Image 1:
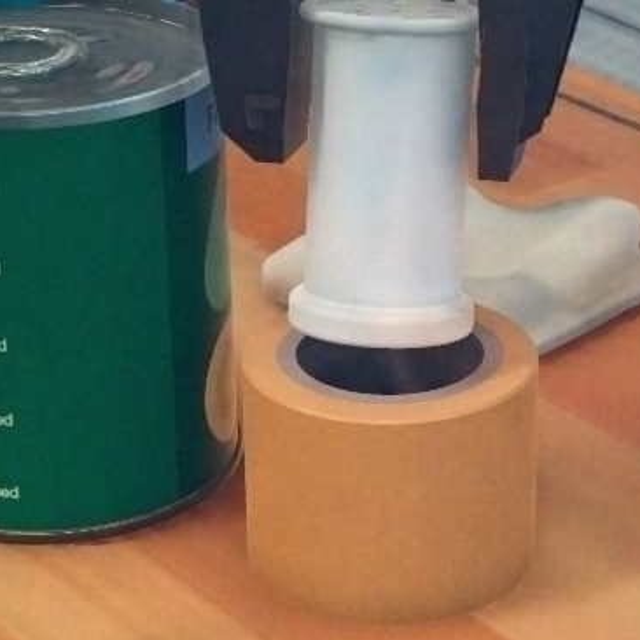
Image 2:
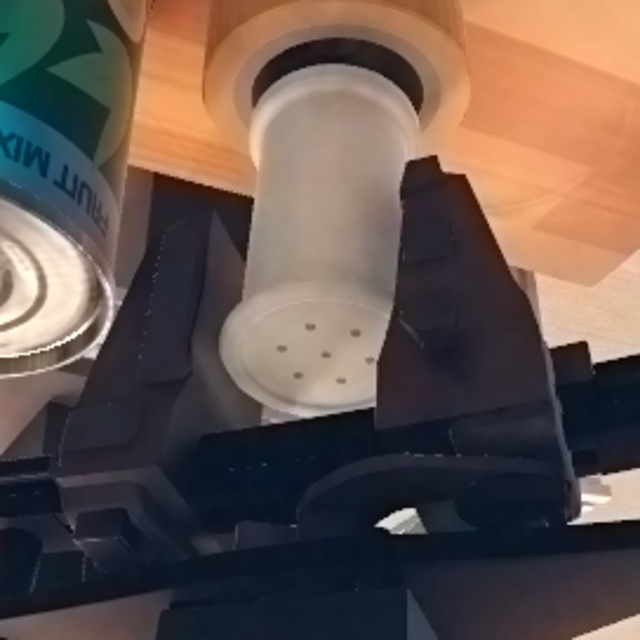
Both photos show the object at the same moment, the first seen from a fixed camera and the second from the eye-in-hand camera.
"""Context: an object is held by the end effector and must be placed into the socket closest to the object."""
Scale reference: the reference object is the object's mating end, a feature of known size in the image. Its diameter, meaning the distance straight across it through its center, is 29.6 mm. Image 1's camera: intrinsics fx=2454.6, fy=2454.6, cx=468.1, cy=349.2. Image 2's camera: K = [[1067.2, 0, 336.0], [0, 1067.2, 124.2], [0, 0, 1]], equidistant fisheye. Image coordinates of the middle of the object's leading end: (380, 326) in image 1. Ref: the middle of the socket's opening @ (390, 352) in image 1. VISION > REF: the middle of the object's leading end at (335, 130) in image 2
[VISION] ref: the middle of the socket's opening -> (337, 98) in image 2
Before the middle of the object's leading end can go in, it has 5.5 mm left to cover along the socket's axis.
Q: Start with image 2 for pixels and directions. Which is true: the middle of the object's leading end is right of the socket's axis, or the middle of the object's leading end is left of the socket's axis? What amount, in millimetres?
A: Left, 1 mm

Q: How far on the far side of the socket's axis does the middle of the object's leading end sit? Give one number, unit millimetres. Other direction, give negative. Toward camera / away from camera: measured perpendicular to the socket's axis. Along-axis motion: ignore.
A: +2

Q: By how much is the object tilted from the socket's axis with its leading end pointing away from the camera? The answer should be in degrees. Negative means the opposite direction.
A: +11.7

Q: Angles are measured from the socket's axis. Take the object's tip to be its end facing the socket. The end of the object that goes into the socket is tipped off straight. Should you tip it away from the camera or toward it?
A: toward

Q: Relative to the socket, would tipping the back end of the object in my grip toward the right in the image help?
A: Yes

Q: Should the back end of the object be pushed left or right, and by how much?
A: Right, 2.1°
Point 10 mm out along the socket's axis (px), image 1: (389, 296)
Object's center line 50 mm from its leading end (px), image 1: (395, 13)
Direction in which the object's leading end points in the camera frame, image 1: [-0.06, 0.97, 0.25]
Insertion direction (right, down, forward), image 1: [-0.01, 0.90, 0.44]
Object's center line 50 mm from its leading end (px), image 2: (326, 352)
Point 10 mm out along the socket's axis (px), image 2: (338, 142)
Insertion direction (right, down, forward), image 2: [-0.02, -0.77, 0.64]
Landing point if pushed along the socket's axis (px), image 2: (334, 107)
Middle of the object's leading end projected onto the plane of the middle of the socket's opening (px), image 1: (380, 357)

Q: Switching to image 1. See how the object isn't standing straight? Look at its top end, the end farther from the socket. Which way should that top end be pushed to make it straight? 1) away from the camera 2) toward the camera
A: 2

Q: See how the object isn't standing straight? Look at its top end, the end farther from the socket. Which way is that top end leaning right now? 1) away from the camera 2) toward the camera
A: 1
